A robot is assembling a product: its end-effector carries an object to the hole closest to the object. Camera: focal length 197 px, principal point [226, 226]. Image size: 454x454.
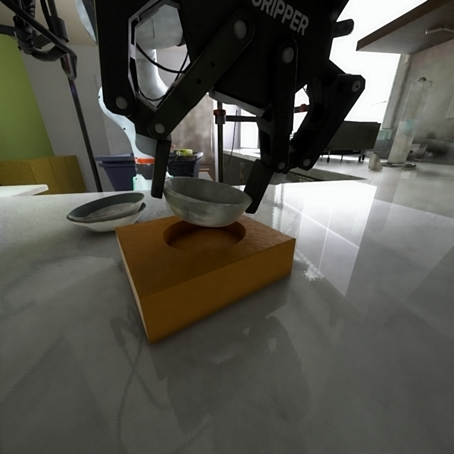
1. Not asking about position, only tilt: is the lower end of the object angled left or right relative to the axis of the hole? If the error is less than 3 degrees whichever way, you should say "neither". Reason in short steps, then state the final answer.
Lower end at [203, 215]
20 mm back along its center line: [207, 191]
If it were straight, that would be at [201, 191]
The difference has a component of 5.9 px right
At about 1.32 px/mm, that's 5.9 / 1.32 = 4.5 mm
Its upper end leans asin(4.5 / 20) = 13° that way, so its lower end points left
Final answer: Left

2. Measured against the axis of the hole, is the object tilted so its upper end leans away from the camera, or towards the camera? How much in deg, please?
Towards, 2 degrees

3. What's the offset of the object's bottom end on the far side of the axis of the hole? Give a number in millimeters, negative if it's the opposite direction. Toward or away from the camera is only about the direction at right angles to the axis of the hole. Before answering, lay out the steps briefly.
Lower end at [203, 215], hole at [205, 230]
Gap along the axis ≈ 13.3 mm
Pushed straight in, it lands at [204, 231]
Its miss has a component of 0.2 px towards the camera
Scale that way ≈ 0.5 px/mm
Offset = 0.2 / 0.5 = 0.4 mm
Final answer: -0.4

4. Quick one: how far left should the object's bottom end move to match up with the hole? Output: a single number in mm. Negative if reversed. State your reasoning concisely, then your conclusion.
Lower end at [203, 215], hole at [205, 230]
Gap along the axis ≈ 13.3 mm
Pushed straight in, it lands at [204, 231]
Its miss has a component of 1.1 px left
Scale that way ≈ 1.21 px/mm
Offset = 1.1 / 1.21 = 0.9 mm
Final answer: -0.9
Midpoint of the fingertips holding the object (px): [203, 208]
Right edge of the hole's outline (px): [245, 228]
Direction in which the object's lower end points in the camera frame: [-0.22, 0.89, 0.39]
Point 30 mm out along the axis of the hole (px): [203, 195]
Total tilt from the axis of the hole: 13 degrees
